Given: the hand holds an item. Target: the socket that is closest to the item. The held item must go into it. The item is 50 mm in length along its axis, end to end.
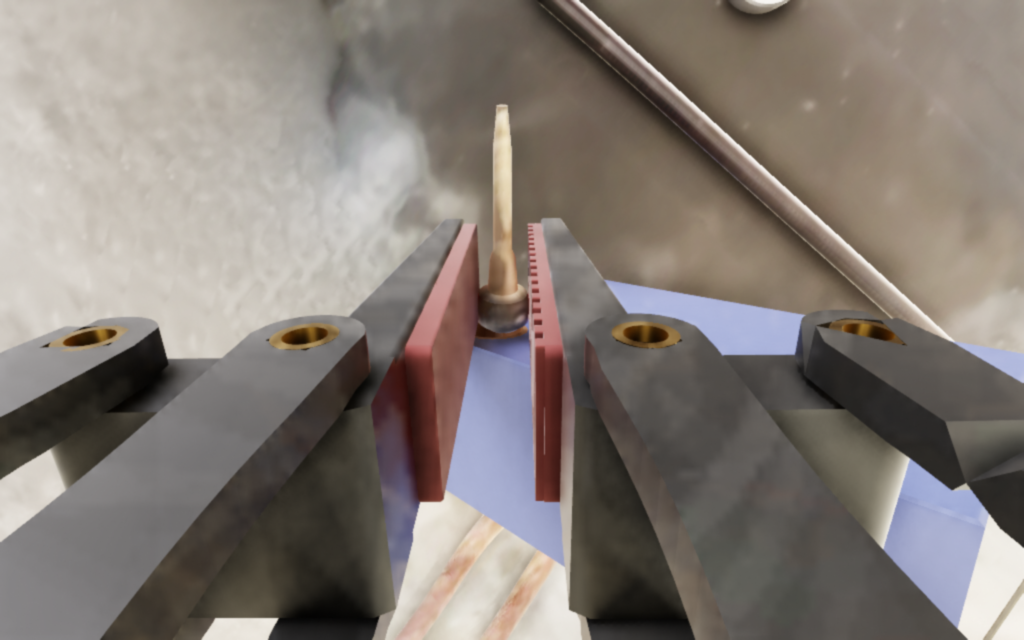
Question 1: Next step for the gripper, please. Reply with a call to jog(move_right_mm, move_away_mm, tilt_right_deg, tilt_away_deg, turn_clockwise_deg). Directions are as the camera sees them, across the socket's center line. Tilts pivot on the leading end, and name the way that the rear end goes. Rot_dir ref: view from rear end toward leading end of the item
jog(-2.3, 4.5, 0, 17, 0)
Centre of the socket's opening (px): [493, 329]
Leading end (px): [503, 325]
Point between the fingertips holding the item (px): [503, 270]
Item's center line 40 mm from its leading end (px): [502, 156]
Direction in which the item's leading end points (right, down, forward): [-0.01, 0.84, 0.55]
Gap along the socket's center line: 2.3 mm
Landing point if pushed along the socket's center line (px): [503, 334]
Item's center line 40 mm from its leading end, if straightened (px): [501, 148]
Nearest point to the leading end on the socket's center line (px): [493, 320]
